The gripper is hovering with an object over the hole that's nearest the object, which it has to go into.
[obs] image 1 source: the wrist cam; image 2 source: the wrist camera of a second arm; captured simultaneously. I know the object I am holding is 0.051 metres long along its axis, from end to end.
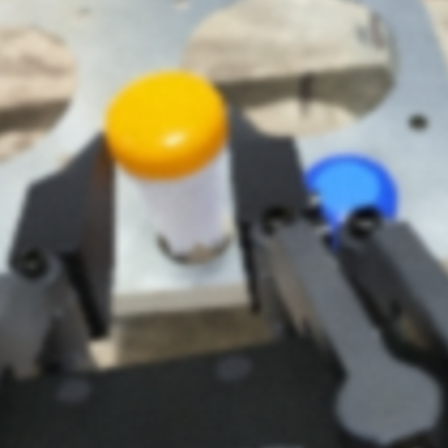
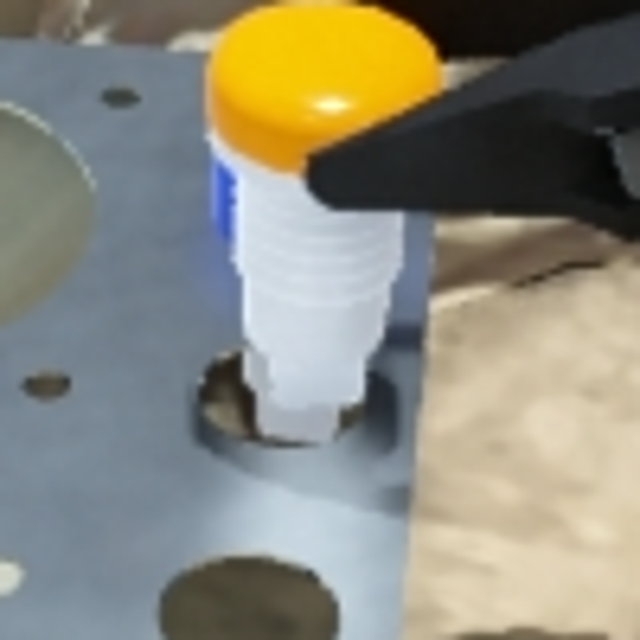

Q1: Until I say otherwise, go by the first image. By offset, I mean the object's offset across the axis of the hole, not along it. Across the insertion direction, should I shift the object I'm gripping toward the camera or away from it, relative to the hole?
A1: I should shift it away from the camera.

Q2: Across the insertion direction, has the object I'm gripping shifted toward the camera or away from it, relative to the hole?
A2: It has shifted toward the camera.

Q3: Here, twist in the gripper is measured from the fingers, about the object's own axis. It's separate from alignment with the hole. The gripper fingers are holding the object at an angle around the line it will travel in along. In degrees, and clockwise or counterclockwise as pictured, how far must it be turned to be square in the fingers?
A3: 8 degrees, clockwise
